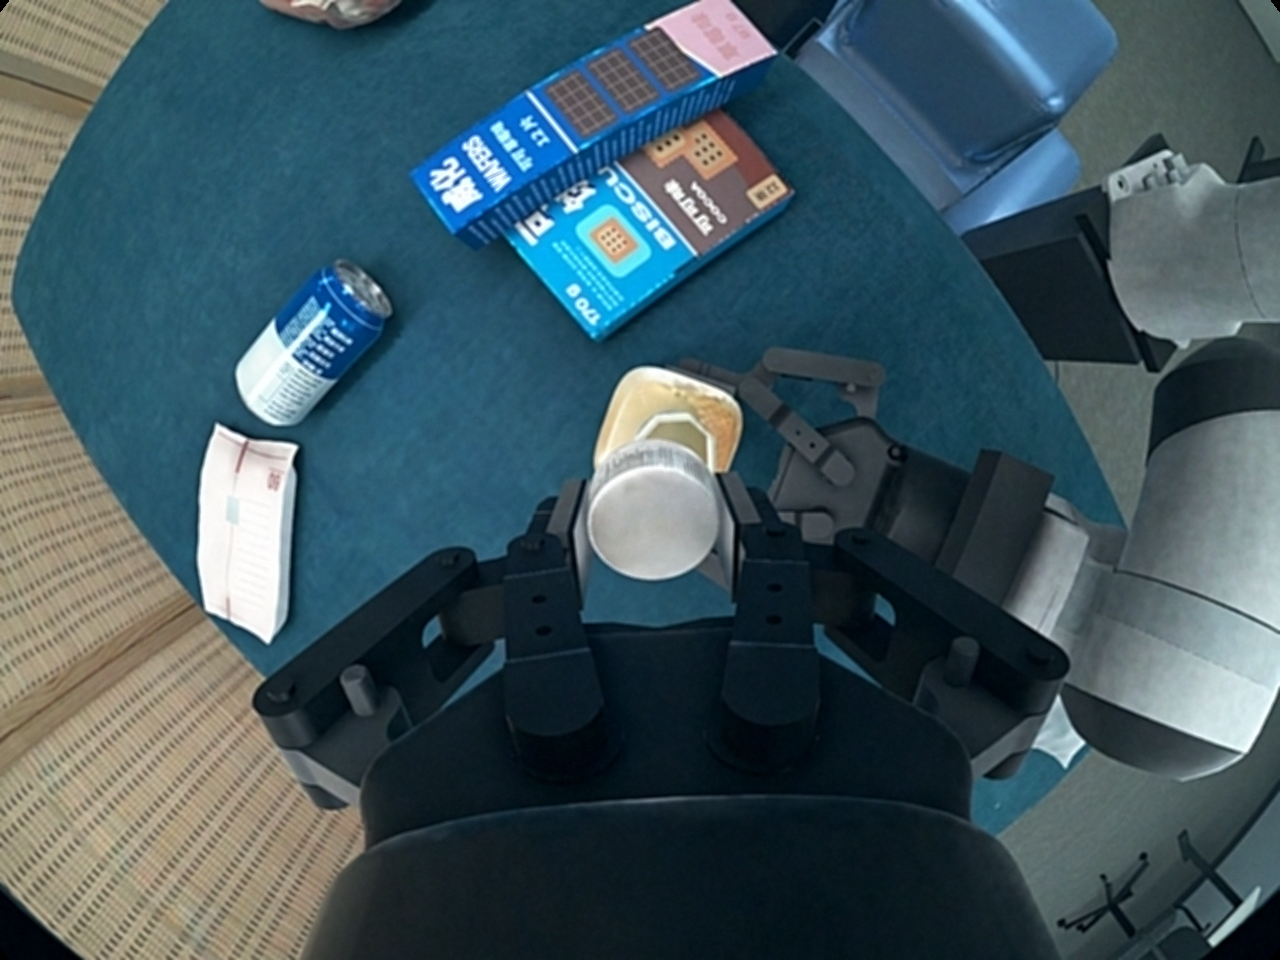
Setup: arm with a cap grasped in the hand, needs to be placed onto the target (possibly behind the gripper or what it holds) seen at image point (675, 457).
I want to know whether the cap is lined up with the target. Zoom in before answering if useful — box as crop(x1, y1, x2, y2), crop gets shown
crop(500, 390, 750, 640)
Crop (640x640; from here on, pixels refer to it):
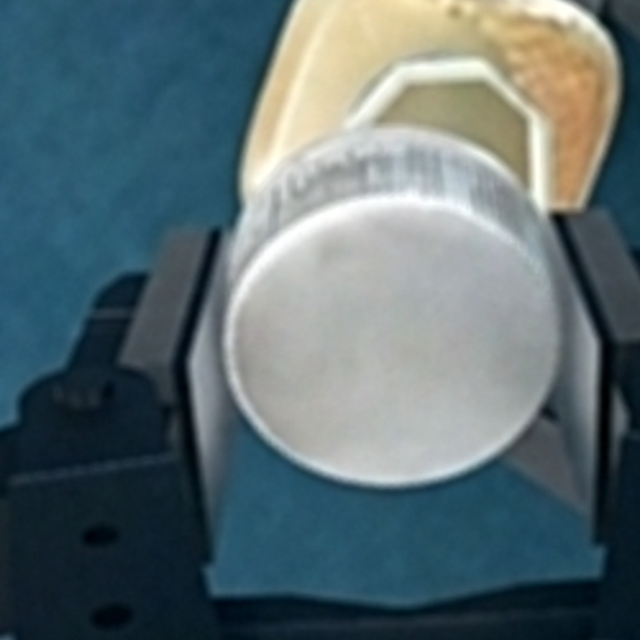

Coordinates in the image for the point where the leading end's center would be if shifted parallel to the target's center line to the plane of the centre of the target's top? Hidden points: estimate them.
(382, 211)

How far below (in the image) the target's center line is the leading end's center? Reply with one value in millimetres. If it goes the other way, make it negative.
5

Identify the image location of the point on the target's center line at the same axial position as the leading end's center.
(472, 227)

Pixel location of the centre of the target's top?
(449, 173)

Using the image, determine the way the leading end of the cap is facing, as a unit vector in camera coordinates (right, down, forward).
[0.00, -0.43, 0.90]

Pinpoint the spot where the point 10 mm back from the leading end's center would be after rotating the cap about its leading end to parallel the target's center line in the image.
(392, 295)

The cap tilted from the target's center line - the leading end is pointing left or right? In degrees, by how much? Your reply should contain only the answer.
0°

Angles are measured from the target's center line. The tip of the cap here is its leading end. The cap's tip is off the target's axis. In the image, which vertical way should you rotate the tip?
Down

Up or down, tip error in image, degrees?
Up 14°

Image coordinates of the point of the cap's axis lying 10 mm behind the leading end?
(391, 316)

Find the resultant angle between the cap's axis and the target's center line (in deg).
14
